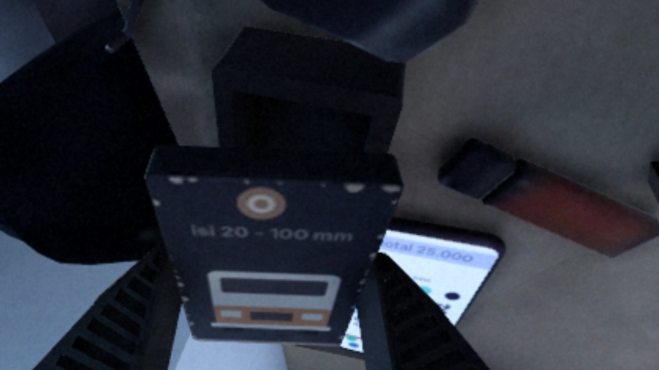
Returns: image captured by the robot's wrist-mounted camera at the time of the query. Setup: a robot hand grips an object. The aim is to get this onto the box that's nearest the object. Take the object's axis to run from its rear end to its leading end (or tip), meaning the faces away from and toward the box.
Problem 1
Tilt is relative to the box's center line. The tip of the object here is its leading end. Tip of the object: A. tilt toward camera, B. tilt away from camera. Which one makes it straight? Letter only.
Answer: A

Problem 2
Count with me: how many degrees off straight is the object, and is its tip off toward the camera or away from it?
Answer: 3 degrees, away from the camera.

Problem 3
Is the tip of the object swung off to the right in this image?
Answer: No.

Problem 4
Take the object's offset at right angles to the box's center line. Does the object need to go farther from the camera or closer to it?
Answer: Farther from the camera, by 2.5 mm.

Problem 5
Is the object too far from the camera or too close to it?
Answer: Too close to the camera, by 2.5 mm.
